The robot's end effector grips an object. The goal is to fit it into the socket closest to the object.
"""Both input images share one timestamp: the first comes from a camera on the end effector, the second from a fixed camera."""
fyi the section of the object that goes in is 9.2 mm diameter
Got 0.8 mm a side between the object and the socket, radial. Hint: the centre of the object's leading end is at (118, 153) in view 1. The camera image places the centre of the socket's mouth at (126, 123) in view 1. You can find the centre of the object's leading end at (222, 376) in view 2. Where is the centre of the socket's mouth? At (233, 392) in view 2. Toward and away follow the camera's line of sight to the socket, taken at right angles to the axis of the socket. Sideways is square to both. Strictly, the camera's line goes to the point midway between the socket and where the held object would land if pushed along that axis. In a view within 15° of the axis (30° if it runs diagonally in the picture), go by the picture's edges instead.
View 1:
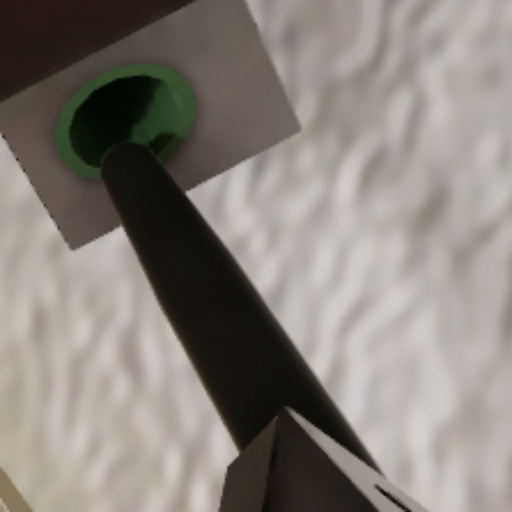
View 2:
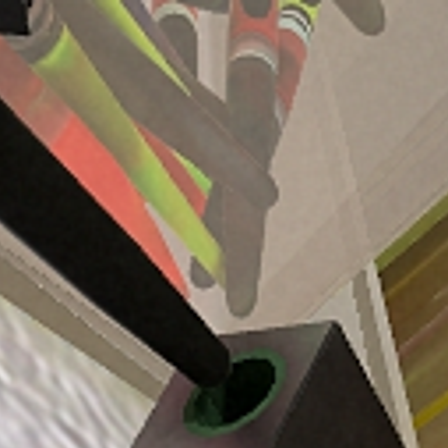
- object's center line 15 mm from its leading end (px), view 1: (197, 280)
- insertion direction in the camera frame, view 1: [-0.36, -0.58, 0.73]
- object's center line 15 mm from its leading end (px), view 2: (118, 277)
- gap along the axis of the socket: 1 mm
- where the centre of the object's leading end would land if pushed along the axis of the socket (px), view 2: (225, 381)
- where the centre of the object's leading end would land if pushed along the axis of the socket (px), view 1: (116, 148)
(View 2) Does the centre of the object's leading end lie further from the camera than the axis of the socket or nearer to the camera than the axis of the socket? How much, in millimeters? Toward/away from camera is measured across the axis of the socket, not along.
3 mm further
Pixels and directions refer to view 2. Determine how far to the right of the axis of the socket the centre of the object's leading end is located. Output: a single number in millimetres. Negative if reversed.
0
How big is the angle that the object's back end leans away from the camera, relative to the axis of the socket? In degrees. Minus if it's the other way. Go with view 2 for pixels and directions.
9
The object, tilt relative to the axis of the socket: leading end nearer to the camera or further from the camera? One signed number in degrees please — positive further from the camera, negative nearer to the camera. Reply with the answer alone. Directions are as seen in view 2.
-9
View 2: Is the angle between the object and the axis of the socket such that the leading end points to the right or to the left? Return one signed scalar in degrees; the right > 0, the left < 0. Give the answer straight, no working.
13
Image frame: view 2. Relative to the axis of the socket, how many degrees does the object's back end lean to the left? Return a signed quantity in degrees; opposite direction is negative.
13
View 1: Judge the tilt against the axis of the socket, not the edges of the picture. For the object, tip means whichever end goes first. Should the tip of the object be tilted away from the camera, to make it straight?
Yes
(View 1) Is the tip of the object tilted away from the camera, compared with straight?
No
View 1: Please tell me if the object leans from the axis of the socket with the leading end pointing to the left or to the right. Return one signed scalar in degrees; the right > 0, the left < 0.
-4
